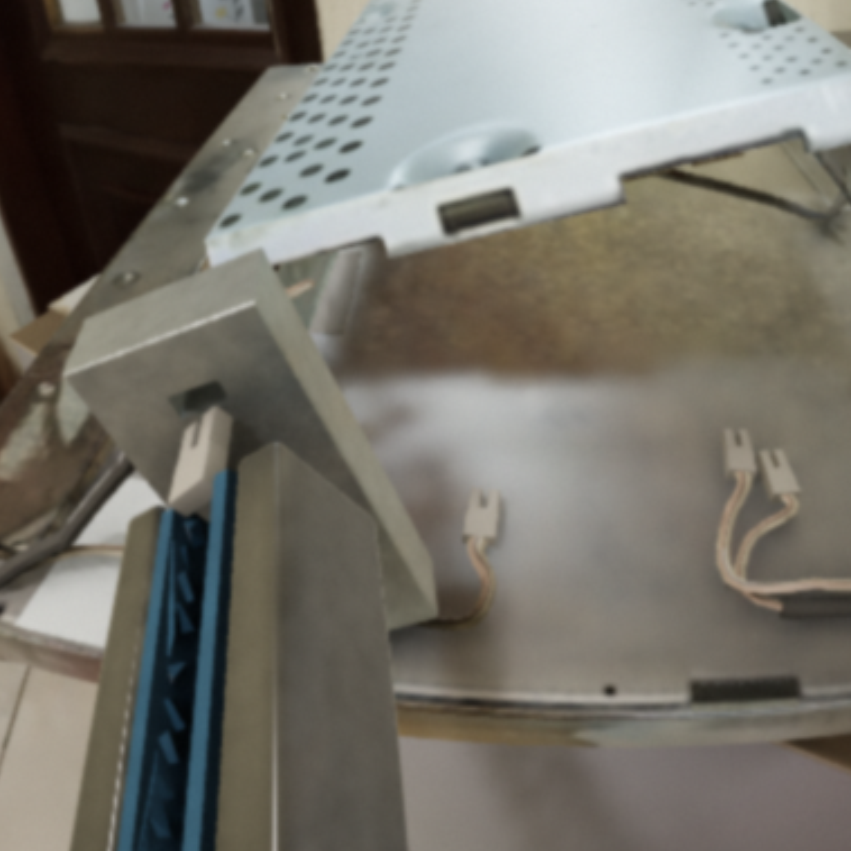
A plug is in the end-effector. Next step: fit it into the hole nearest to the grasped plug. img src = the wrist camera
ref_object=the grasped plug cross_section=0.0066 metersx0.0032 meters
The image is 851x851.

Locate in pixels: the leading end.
(208, 424)
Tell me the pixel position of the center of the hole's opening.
(199, 400)
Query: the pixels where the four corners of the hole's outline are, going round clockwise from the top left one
(165, 397), (217, 379), (232, 402), (181, 419)
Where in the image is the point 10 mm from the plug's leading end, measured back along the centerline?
(198, 479)
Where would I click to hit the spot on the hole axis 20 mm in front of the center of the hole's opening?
(177, 518)
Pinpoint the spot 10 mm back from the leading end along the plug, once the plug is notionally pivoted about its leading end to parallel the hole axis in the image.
(199, 480)
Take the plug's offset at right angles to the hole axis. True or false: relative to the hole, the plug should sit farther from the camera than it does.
False
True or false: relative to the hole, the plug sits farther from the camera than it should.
True
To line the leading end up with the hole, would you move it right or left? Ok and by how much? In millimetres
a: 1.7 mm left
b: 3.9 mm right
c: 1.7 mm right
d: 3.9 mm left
a
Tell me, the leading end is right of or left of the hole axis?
right
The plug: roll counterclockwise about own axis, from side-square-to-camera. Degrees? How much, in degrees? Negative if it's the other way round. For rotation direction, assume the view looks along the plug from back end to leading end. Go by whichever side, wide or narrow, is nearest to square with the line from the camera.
-31
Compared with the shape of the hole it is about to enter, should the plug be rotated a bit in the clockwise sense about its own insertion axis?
Yes
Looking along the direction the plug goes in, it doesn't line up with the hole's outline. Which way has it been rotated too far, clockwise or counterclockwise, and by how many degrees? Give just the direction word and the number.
counterclockwise 22
